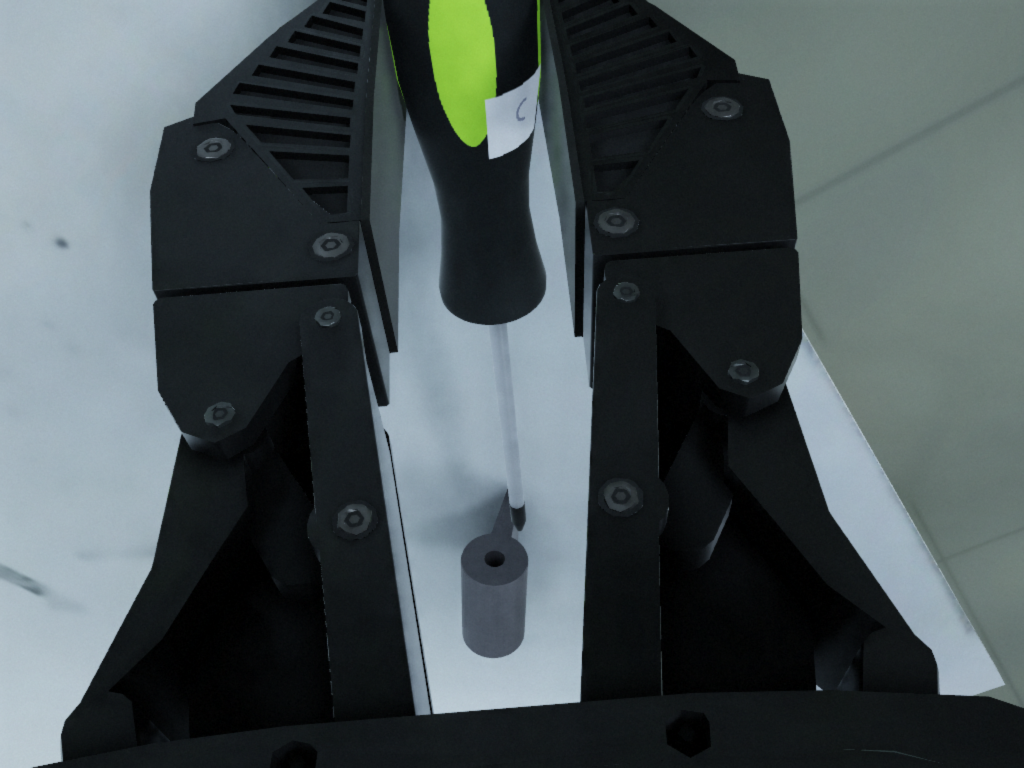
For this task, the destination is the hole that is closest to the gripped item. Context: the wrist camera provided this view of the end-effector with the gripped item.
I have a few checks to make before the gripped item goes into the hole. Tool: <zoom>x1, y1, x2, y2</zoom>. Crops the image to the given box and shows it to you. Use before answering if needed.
<zoom>450, 460, 610, 620</zoom>
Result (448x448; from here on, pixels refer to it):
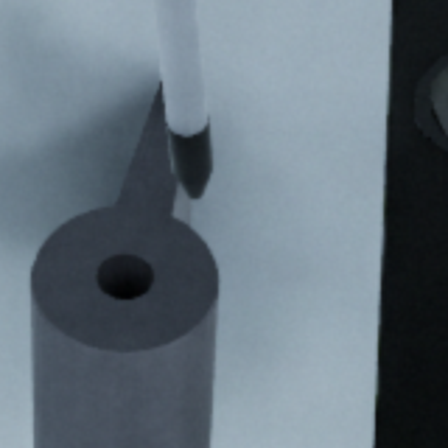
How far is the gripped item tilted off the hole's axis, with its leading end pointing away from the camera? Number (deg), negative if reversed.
9
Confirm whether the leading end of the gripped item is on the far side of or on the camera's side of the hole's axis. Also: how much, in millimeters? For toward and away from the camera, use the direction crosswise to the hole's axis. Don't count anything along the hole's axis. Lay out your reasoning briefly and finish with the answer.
Leading end at [195, 194], hole at [124, 276]
Gap along the axis ≈ 16.5 mm
Pushed straight in, it lands at [191, 291]
Its miss has a component of 12.4 px towards the camera
Scale that way ≈ 6.93 px/mm
Offset = 12.4 / 6.93 = 1.8 mm
So: 1.8 mm to the camera's side
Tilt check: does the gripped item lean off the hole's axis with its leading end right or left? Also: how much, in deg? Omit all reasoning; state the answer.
5 degrees right
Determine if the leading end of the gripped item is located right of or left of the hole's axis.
Right
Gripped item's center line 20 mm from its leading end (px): [184, 91]
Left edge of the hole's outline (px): [95, 275]
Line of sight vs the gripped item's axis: 32 degrees
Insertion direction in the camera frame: [-0.02, 0.77, 0.64]
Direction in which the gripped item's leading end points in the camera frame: [0.06, 0.65, 0.75]
